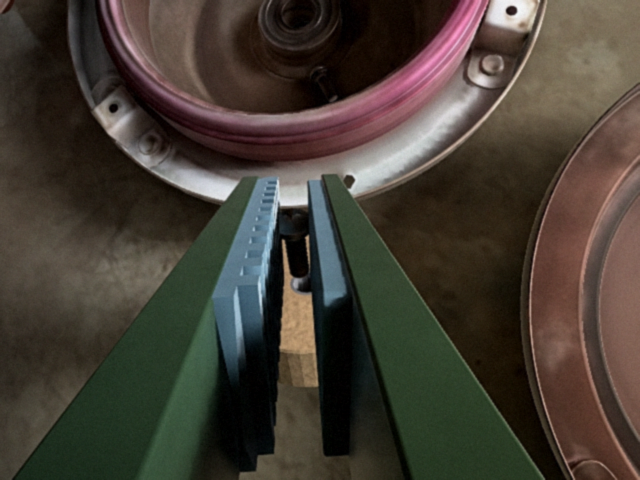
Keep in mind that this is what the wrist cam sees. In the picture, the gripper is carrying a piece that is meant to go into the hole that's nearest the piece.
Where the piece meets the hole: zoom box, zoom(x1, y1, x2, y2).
zoom(190, 200, 370, 380)
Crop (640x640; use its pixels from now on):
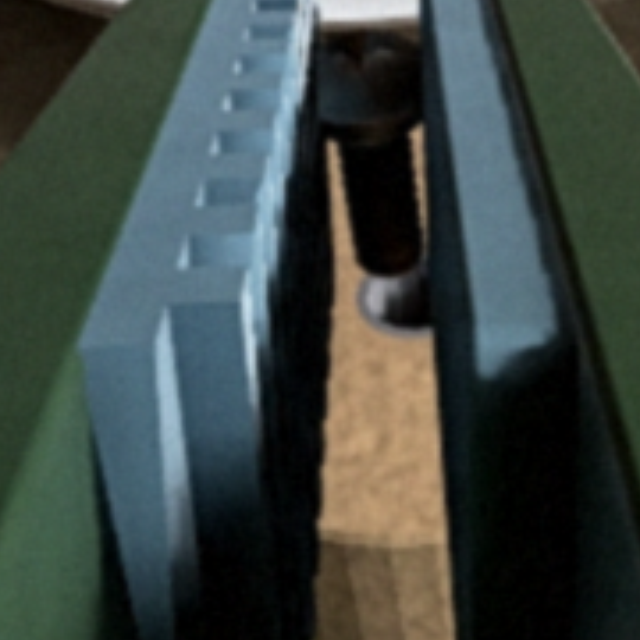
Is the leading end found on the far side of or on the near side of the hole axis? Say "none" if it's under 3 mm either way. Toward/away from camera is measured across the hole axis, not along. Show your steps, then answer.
Leading end at (390, 256), hole at (418, 293)
Gap along the axis ≈ 11.0 mm
Pushed straight in, it lands at (406, 374)
Its miss has a component of 78.7 px to the near side
Scale that way ≈ 9.78 px/mm
Offset = 78.7 / 9.78 = 8.0 mm
=> near side
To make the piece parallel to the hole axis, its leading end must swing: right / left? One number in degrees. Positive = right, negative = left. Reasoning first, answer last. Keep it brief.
Leading end at (390, 256)
10 mm back along its center line: (372, 134)
If it were straight, that would be at (374, 133)
The difference has a component of 2.0 px left
At about 16.58 px/mm, that's 2.0 / 16.58 = 0.1 mm
Its rear end leans asin(0.1 / 10) = 1° that way, so its leading end points right
=> -1
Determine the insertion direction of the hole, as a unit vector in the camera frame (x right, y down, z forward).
[0.06, 0.80, 0.60]
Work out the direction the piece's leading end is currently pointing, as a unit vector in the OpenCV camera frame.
[0.08, 0.80, 0.60]
